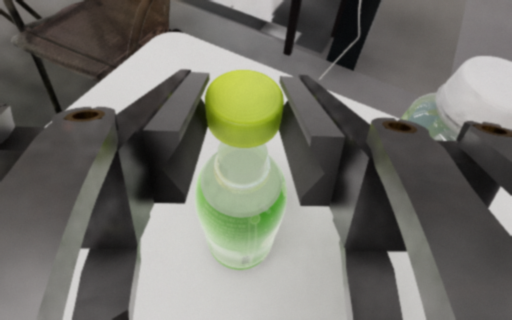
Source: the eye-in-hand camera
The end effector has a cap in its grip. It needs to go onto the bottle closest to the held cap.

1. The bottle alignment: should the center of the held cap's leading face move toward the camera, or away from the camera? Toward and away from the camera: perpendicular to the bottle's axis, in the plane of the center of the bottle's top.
away
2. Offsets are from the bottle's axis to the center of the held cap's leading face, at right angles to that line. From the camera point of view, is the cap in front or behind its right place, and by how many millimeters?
In front, 2.9 mm
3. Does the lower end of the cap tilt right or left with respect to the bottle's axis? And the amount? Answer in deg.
0°
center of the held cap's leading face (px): [244, 117]
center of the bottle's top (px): [242, 151]
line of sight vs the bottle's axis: 33°
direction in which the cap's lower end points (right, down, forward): [-0.06, 0.52, 0.85]
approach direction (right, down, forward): [-0.06, 0.52, 0.85]
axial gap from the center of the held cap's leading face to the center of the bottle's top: 30.0 mm
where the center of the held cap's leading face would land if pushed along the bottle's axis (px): [242, 156]
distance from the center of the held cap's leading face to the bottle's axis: 2.9 mm
